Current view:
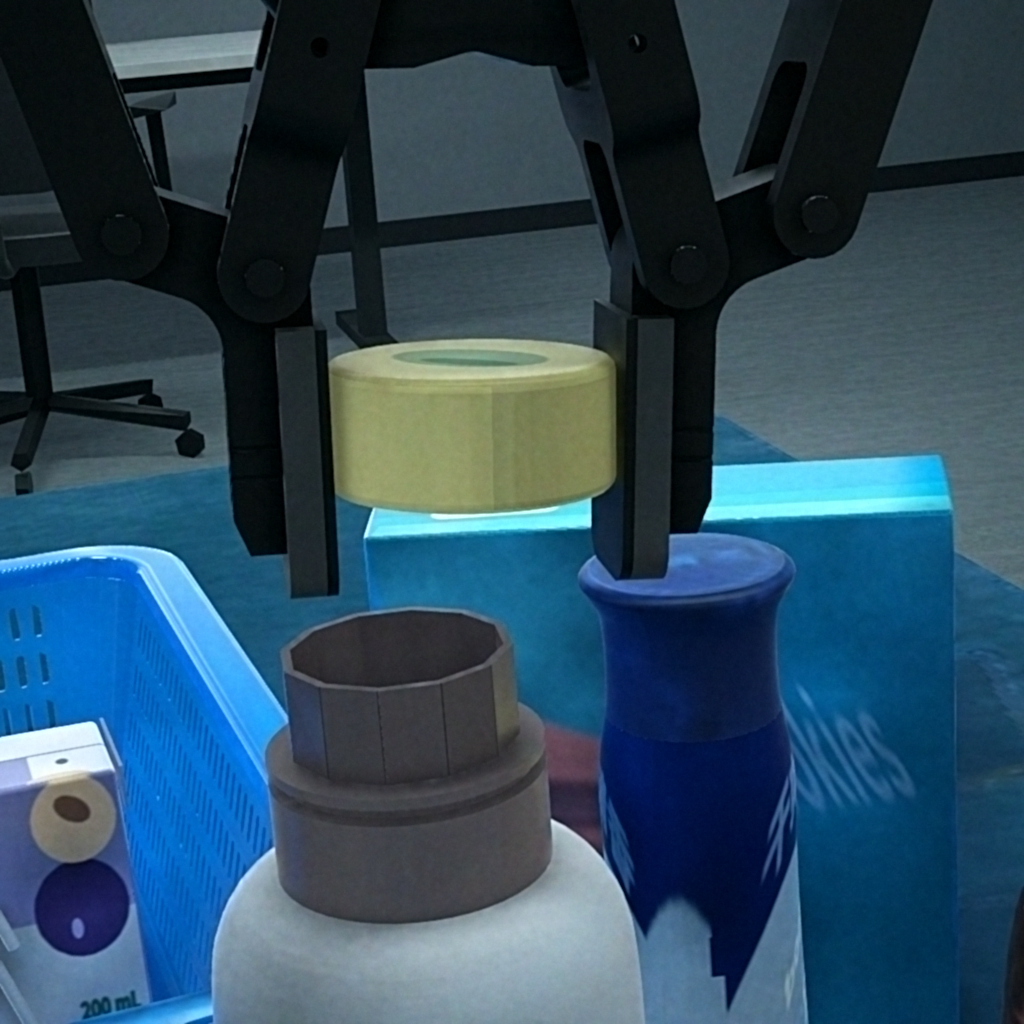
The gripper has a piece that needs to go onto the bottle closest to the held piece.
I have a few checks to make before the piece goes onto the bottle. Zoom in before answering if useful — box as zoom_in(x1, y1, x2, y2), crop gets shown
zoom_in(190, 210, 820, 840)
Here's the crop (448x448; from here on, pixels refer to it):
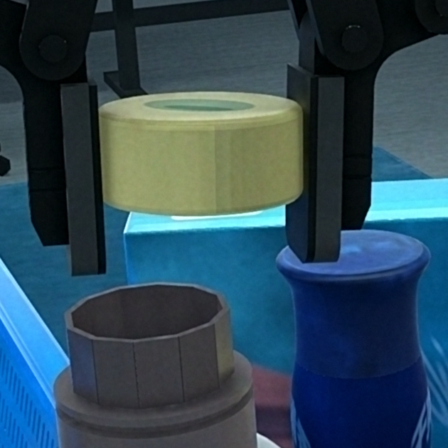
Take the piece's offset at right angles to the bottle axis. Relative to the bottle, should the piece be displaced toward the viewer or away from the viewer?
Away from the viewer
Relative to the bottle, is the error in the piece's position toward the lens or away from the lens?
Toward the lens
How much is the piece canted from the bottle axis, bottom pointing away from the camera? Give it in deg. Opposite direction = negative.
-4
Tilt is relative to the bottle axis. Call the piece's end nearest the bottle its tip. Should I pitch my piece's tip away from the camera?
Yes.
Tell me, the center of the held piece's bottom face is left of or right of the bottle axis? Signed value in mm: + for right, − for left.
12.9
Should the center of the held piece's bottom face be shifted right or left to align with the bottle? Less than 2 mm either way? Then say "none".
left
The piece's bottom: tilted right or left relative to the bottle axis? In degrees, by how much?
3 deg left
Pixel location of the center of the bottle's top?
(146, 310)
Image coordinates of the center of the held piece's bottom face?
(200, 195)
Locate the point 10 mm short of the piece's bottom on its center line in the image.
(199, 145)
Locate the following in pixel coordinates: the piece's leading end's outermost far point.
(196, 176)
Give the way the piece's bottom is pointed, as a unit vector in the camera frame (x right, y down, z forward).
[0.02, 0.98, 0.22]
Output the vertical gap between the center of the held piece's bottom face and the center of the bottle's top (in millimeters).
25.9
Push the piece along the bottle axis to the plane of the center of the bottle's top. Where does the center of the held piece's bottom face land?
(210, 319)
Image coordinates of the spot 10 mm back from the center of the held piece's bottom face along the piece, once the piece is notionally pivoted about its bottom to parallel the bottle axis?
(196, 146)
